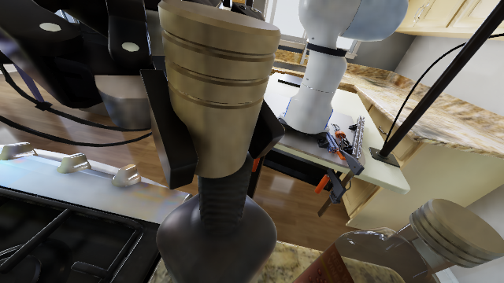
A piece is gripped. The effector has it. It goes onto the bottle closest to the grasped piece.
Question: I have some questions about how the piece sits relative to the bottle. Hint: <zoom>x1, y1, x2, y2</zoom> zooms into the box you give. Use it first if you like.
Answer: <zoom>60, 0, 330, 270</zoom>
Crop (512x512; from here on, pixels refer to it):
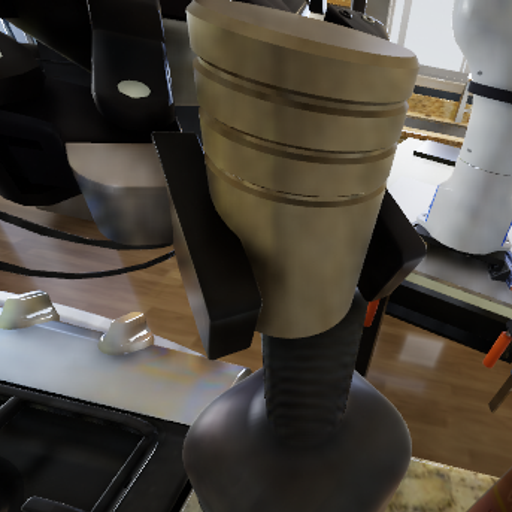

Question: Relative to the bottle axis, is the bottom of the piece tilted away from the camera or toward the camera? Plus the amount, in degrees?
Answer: 5 deg away

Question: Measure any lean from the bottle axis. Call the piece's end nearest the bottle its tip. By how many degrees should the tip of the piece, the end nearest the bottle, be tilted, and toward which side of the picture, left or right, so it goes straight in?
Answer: 3° to the right

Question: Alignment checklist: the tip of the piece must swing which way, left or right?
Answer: right

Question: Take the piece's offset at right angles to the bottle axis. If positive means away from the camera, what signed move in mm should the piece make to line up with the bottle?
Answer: +4.1 mm

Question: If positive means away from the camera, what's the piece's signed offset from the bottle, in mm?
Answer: -4.1 mm
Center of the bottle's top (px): (315, 289)
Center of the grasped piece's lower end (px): (291, 287)
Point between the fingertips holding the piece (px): (326, 303)
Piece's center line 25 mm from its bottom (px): (299, 195)
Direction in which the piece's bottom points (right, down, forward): [-0.21, 0.74, 0.64]
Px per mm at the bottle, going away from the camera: 2.5
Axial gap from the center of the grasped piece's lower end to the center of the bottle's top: 4.1 mm
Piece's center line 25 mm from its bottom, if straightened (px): (293, 189)
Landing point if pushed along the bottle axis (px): (291, 299)
